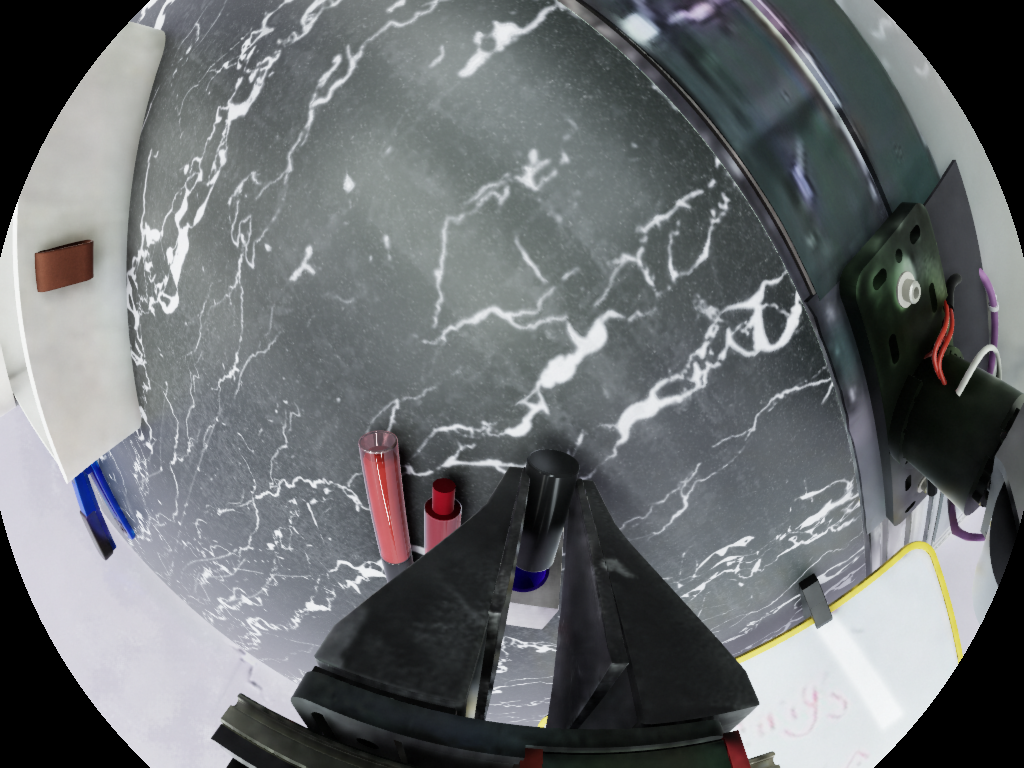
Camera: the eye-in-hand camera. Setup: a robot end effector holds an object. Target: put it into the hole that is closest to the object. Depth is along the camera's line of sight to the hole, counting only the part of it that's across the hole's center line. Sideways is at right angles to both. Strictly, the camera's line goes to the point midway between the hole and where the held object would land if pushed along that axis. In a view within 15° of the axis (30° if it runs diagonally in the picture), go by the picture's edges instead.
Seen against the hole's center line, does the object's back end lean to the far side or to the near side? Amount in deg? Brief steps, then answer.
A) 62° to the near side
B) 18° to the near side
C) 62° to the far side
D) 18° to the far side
If it were straight, the object would be seen about 28° from end-on
It's seen about 46° from end-on
Its back end leans 46 - 28 = 18° to the far side, so its leading end points to the near side
=> D
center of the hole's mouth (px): [522, 566]
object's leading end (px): [531, 556]
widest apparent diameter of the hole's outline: 49 px
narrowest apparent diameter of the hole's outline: 43 px
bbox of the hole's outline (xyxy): [497, 545, 546, 589]
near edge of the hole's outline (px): [513, 587]
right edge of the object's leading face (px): [553, 563]
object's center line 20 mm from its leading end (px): [542, 513]
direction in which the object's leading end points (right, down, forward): [-0.14, 0.94, 0.31]
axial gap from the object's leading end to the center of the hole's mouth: 9.7 mm
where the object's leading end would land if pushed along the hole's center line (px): [526, 567]
